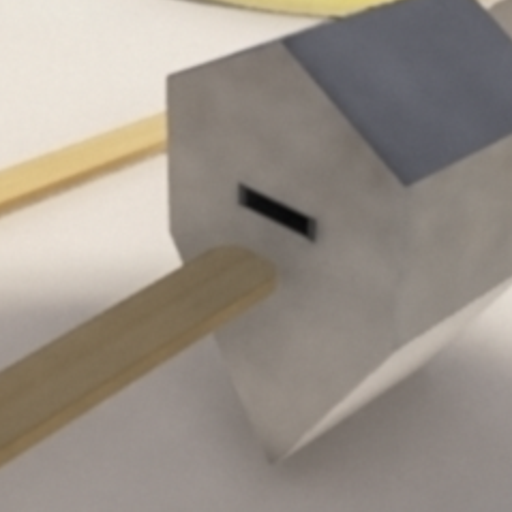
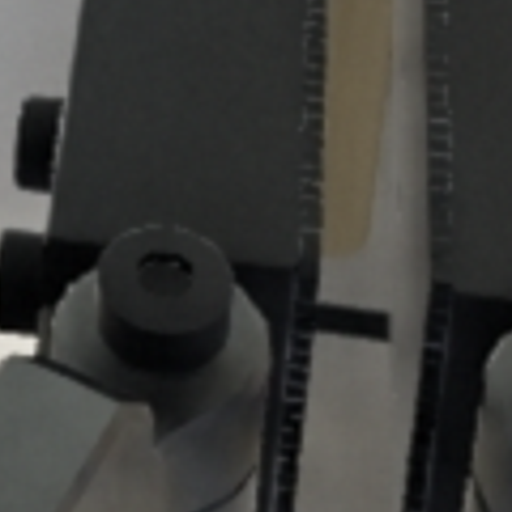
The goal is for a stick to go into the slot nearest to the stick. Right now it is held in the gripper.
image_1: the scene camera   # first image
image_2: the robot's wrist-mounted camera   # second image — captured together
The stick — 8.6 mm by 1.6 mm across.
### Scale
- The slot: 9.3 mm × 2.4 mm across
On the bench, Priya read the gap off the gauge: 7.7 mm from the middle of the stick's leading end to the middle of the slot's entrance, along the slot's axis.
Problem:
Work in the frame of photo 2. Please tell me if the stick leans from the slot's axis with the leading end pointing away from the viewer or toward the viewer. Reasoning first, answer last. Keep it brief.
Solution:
If it were straight, the stick would be seen about 37° from end-on
It's seen about 42° from end-on
Its back end leans 42 - 37 = 5° away from the viewer, so its leading end points toward the viewer
Answer: toward
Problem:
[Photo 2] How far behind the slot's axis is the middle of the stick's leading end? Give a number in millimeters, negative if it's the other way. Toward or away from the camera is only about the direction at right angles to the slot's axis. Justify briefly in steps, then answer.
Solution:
Photo 2: leading end at [309, 245], slot at [364, 323]
Photo 1: leading end at [258, 260], slot at [276, 211]
Let g be the gap along the axis, d the offset away from photo 2's camera, and s the offset to the right in photo 2
s ≈ -5.0 mm
In photo 2 it looks 4.6 mm out along the axis: 0.58 g + 0.81 d + 0.02 s = 4.6
In photo 1 it looks 3.7 mm across the axis (down is positive): 0.72 d - 0.7 s = 3.7
Solving: g = 7.7 mm, d = 0.3 mm
Answer: 0.3
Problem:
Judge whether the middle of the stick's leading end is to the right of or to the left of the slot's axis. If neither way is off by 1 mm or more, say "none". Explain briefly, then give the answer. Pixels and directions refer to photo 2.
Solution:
Leading end at [309, 245], slot at [364, 323]
Gap along the axis ≈ 7.7 mm
Pushed straight in, it lands at [301, 307]
Its miss has a component of 64.7 px to the left
Scale that way ≈ 13.04 px/mm
Offset = 64.7 / 13.04 = 5.0 mm
Answer: left
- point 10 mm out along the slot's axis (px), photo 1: [207, 244]
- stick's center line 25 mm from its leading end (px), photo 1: [58, 382]
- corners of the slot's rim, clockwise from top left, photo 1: [245, 186], [308, 218], [308, 237], [245, 205]
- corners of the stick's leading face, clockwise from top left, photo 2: [257, 231], [361, 243], [361, 260], [257, 248]
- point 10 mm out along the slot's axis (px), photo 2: [376, 243]
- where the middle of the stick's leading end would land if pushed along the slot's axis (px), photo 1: [310, 234]
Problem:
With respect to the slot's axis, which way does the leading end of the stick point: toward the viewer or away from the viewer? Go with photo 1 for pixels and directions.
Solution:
toward
